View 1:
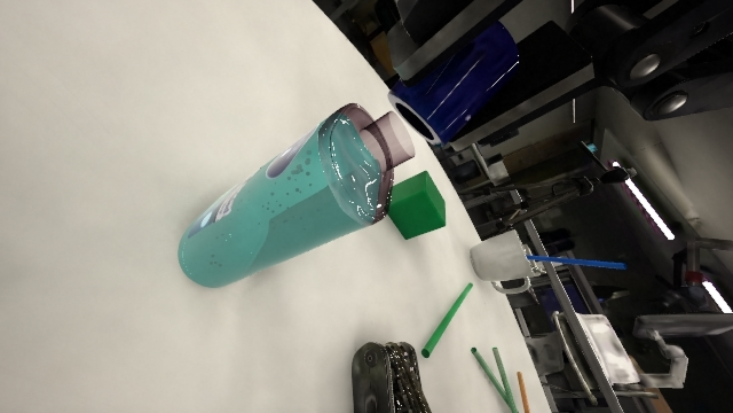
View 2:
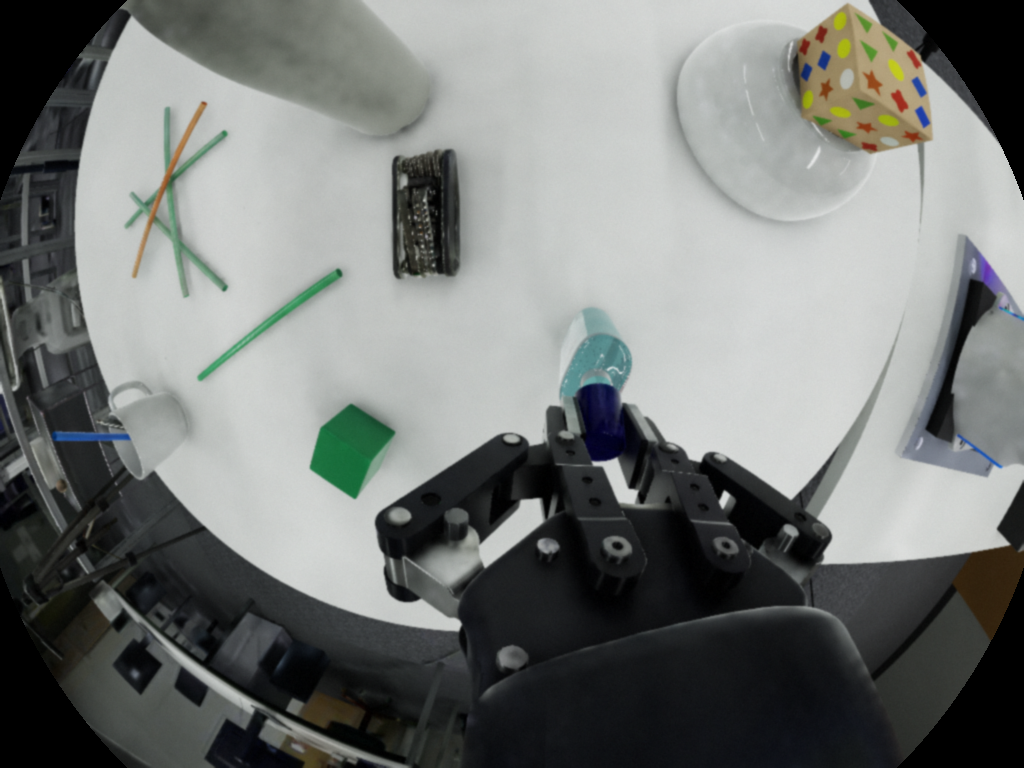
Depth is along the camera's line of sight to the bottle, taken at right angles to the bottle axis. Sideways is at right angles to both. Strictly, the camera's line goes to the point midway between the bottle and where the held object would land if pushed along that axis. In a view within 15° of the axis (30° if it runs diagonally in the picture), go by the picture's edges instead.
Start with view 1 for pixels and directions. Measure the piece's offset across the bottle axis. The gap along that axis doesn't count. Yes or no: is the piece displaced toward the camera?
No

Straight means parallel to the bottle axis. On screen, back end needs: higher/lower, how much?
Lower, 18°

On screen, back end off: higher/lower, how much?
Higher, 18°

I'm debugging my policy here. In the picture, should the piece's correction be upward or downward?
Downward

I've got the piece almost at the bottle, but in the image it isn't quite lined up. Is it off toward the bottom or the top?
top

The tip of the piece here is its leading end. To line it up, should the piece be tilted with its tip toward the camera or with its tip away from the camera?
Tilt it 22° with its tip away from the camera.
